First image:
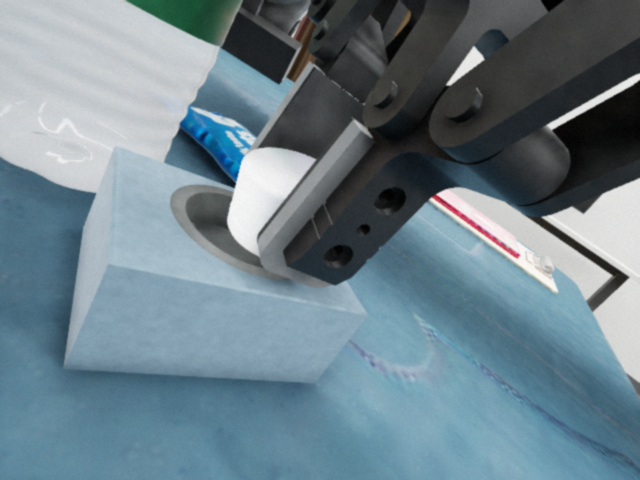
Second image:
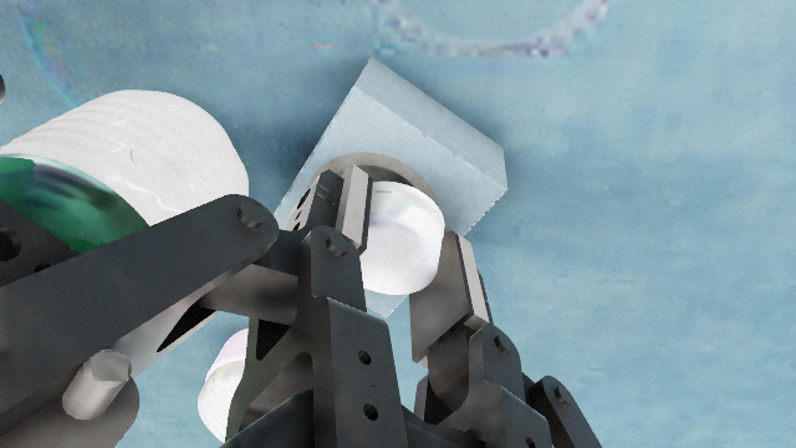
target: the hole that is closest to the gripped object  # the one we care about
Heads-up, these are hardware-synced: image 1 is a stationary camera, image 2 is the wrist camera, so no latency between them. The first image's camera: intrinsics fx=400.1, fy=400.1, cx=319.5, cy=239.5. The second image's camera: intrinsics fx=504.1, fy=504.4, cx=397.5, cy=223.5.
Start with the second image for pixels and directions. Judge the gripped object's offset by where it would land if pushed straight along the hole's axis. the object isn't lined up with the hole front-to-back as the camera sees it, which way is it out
forward, toward the camera
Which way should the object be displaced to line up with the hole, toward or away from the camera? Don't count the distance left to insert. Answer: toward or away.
away
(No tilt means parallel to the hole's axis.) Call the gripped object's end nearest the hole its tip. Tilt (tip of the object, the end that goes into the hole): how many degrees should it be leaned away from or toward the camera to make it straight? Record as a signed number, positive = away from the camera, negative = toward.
12°
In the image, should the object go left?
Yes
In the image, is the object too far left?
No
